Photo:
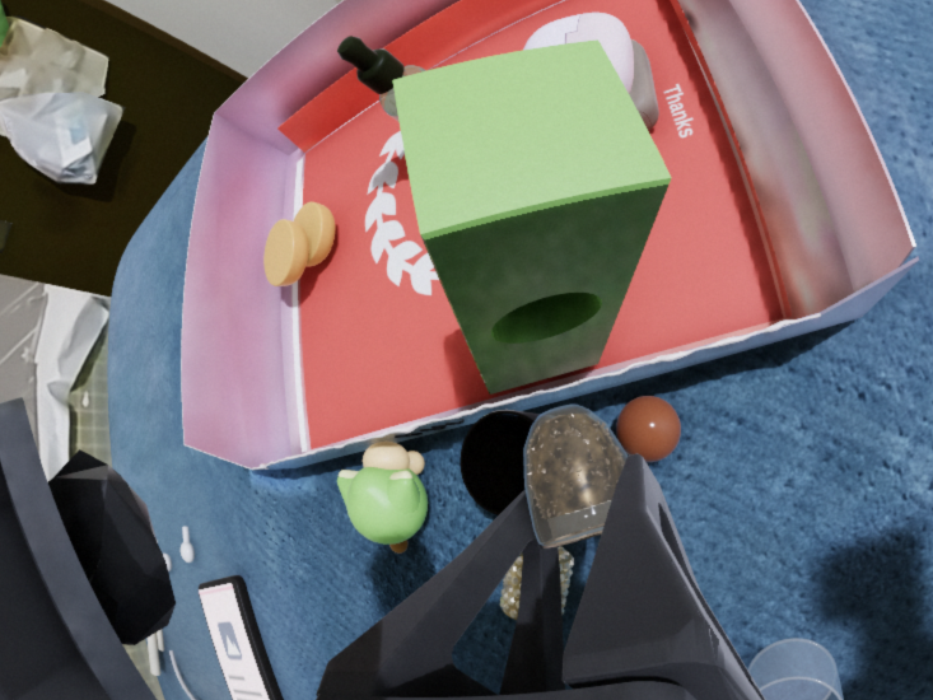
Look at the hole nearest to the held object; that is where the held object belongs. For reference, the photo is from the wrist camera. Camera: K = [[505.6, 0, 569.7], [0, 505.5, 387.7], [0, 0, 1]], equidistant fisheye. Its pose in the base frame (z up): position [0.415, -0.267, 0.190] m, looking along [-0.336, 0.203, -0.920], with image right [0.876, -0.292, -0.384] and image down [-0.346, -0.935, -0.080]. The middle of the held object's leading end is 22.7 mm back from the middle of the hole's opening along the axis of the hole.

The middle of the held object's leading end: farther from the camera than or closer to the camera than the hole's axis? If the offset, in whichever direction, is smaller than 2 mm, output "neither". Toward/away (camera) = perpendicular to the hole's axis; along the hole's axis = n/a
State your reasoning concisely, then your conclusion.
Leading end at (557, 411), hole at (547, 319)
Gap along the axis ≈ 22.7 mm
Pushed straight in, it lands at (535, 336)
Its miss has a component of 12.2 px farther from the camera
Scale that way ≈ 1.19 px/mm
Offset = 12.2 / 1.19 = 10.3 mm
So: farther
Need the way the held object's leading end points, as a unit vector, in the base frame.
[-0.01, 1.00, -0.02]
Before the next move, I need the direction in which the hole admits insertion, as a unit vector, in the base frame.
[0.00, 1.00, 0.00]
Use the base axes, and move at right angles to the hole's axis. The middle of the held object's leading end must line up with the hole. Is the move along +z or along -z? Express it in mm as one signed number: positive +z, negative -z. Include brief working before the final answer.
Move right ≈ 4.5 mm, along [0.93, 0.00, -0.36]
Move farther from the camera ≈ -10.3 mm, along [-0.36, 0.00, -0.93]
z: 4.5 × -0.36 + -10.3 × -0.93 = 8.0 mm
So: 8.0
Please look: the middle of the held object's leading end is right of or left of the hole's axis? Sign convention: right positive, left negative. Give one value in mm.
-4.5
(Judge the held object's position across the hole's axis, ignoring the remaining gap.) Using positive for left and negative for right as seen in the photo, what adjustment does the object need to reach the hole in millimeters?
-4.5 mm
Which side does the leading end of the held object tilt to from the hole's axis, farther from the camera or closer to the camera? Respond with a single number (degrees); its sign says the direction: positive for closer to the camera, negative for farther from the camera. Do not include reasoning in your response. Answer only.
-1
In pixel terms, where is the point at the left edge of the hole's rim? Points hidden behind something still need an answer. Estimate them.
(492, 336)
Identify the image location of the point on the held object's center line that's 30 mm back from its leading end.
(589, 516)
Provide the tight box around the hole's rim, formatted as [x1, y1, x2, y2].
[491, 292, 602, 343]
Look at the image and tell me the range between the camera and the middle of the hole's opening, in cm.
13.5 cm
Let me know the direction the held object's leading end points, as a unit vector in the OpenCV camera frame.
[-0.29, -0.93, 0.22]
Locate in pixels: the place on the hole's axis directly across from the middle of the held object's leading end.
(572, 399)
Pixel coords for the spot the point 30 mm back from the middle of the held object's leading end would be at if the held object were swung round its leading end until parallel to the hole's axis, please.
(590, 516)
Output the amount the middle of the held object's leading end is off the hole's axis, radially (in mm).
11.2 mm
